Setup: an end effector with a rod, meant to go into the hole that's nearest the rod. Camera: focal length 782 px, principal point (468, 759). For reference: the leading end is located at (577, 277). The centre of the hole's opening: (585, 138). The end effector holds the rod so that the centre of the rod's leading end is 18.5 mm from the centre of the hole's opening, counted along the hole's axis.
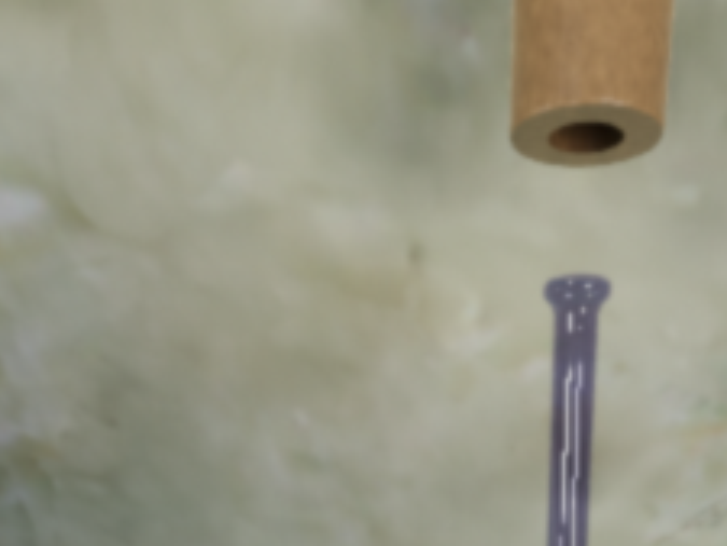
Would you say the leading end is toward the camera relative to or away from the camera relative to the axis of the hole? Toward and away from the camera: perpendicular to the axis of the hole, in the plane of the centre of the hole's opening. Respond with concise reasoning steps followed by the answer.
Leading end at (577, 277), hole at (585, 138)
Gap along the axis ≈ 18.5 mm
Pushed straight in, it lands at (585, 125)
Its miss has a component of 13.4 px toward the camera
Scale that way ≈ 2.95 px/mm
Offset = 13.4 / 2.95 = 4.5 mm
Final answer: toward

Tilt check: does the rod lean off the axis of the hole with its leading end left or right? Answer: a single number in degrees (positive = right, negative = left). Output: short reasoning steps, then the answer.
Leading end at (577, 277)
30 mm back along its center line: (569, 491)
If it were straight, that would be at (567, 491)
The difference has a component of 2.2 px right
At about 6.26 px/mm, that's 2.2 / 6.26 = 0.4 mm
Its rear end leans asin(0.4 / 30) = 1° that way, so its leading end points left
Final answer: -1

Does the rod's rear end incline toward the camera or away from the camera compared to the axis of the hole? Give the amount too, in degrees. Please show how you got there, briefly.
If it were straight, the rod would be seen about 78° from end-on
It's seen about 79° from end-on
Its rear end leans 79 - 78 = 1° away from the camera, so its leading end points toward the camera
Final answer: away, 1°

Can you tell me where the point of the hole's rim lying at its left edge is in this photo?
(547, 139)

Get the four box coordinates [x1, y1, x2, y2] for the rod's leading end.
[542, 269, 612, 285]

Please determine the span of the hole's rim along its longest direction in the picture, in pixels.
77 px

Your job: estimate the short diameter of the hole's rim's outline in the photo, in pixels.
31 px

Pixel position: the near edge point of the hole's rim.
(586, 121)

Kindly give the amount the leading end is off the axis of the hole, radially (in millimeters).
4.5 mm
